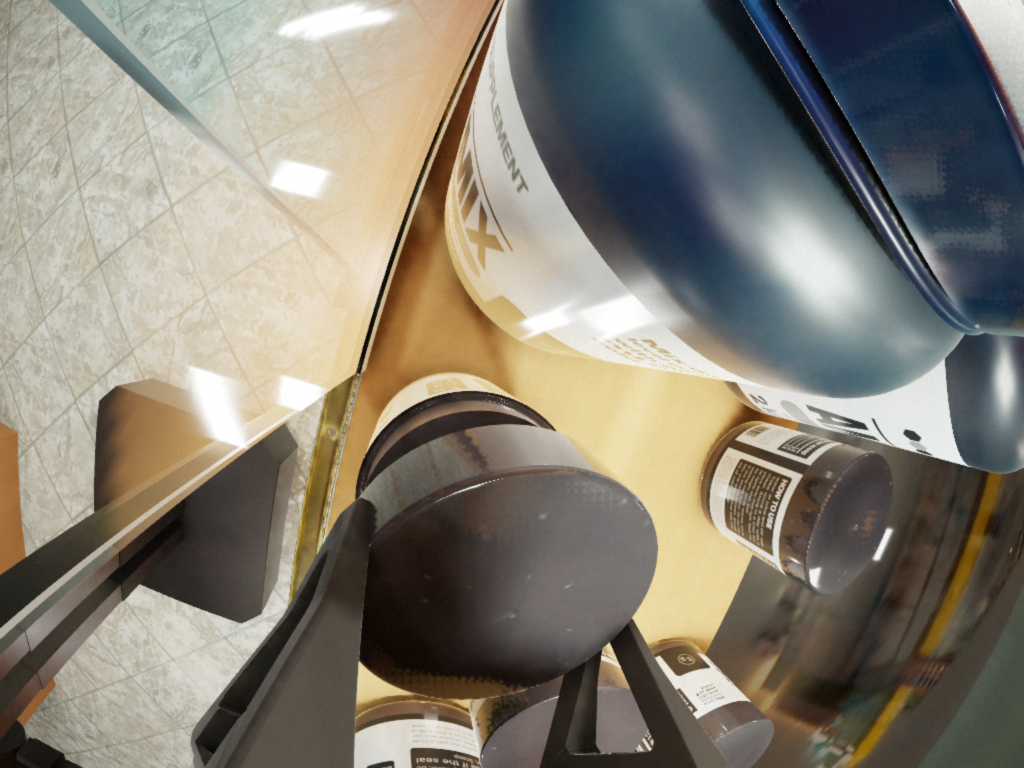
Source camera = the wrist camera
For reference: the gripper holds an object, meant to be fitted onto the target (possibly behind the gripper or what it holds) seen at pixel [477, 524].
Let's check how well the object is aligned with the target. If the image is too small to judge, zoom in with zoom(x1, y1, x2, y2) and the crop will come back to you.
zoom(210, 298, 680, 768)
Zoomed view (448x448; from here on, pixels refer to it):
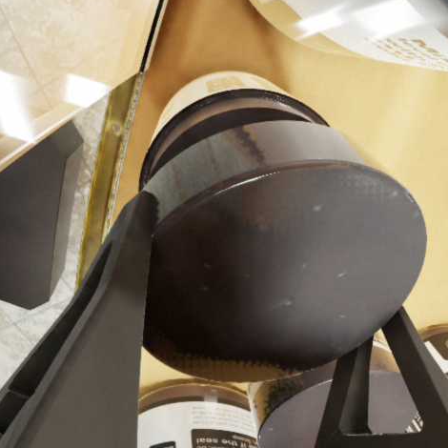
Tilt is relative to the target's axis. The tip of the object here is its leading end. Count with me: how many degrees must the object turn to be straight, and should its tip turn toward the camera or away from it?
14.1 degrees, away from the camera.
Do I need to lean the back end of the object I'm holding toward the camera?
Yes.
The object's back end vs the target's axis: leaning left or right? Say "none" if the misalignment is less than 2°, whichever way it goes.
none
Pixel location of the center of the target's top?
(254, 216)
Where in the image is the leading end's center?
(266, 247)
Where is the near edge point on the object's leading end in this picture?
(226, 129)
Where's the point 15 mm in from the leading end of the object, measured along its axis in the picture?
(279, 278)
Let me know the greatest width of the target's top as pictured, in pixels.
217 px
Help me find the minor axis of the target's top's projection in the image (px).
196 px
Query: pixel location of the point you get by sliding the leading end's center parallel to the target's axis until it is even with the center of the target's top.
(256, 218)
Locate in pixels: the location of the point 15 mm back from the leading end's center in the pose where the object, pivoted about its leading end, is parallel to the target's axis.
(274, 270)
